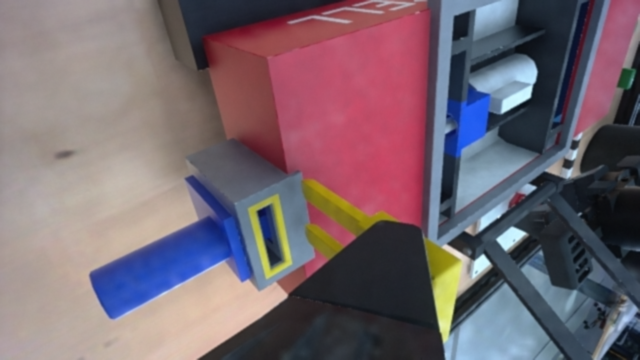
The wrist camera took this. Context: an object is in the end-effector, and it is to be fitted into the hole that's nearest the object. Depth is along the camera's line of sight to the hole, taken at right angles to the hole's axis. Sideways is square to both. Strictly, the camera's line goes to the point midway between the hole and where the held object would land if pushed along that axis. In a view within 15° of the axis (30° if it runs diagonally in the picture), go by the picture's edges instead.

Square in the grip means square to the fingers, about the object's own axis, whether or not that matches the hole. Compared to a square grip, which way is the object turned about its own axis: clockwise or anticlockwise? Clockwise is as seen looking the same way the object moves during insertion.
Clockwise

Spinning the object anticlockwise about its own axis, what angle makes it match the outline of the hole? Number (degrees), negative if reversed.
4

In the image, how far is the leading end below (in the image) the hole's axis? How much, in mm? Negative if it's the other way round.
-16.0

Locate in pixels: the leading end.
[304, 207]

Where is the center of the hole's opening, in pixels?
[271, 238]

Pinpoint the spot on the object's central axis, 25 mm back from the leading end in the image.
[349, 242]

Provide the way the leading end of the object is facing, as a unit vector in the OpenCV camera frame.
[-0.60, -0.39, 0.70]

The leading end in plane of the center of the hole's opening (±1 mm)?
No

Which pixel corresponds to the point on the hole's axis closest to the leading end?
[276, 243]

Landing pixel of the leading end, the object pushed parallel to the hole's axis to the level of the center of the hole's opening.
[299, 203]
